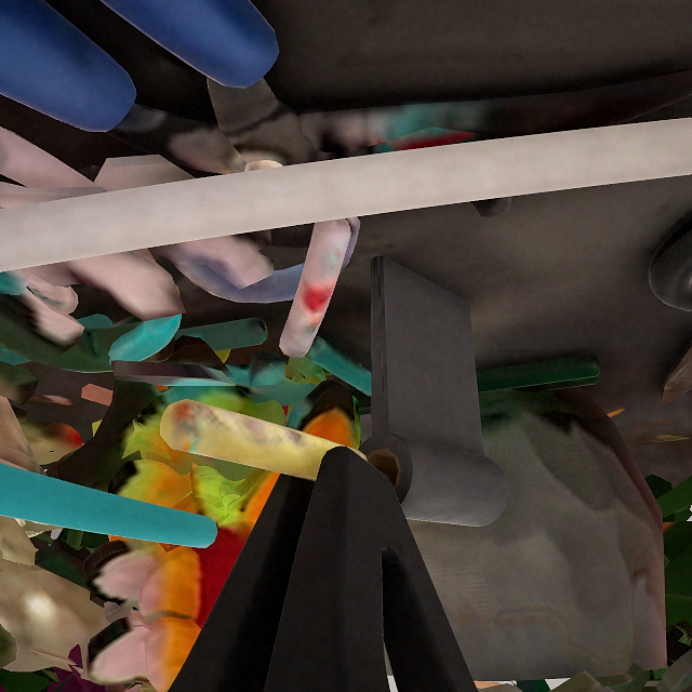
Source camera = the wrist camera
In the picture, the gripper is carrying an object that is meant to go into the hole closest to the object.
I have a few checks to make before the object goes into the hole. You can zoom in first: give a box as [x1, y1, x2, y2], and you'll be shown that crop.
[200, 330, 500, 630]
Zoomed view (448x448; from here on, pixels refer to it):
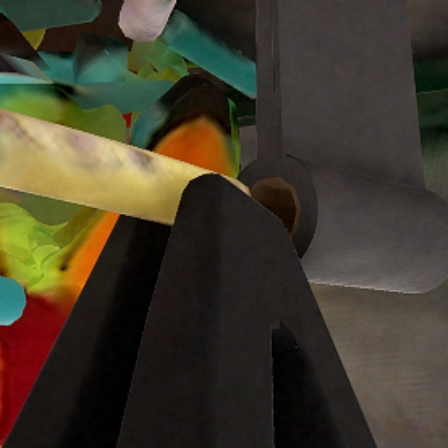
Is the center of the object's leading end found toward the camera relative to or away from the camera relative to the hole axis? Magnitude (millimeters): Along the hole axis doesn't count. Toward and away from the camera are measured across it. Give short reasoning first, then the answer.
Leading end at (240, 211), hole at (269, 213)
Gap along the axis ≈ 7.0 mm
Pushed straight in, it lands at (281, 218)
Its miss has a component of 13.0 px toward the camera
Scale that way ≈ 6.88 px/mm
Offset = 13.0 / 6.88 = 1.9 mm
Answer: toward, 1.9 mm
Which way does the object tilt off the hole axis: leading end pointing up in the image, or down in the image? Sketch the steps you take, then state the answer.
Leading end at (240, 211)
30 mm back along its center line: (11, 151)
If it were straight, that would be at (10, 171)
The difference has a component of 19.7 px up in the image
At about 11.75 px/mm, that's 19.7 / 11.75 = 1.7 mm
Its back end leans asin(1.7 / 30) = 3° that way, so its leading end points down in the image
Answer: down
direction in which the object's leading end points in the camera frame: [0.67, 0.30, 0.67]
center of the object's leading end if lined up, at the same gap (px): (227, 206)
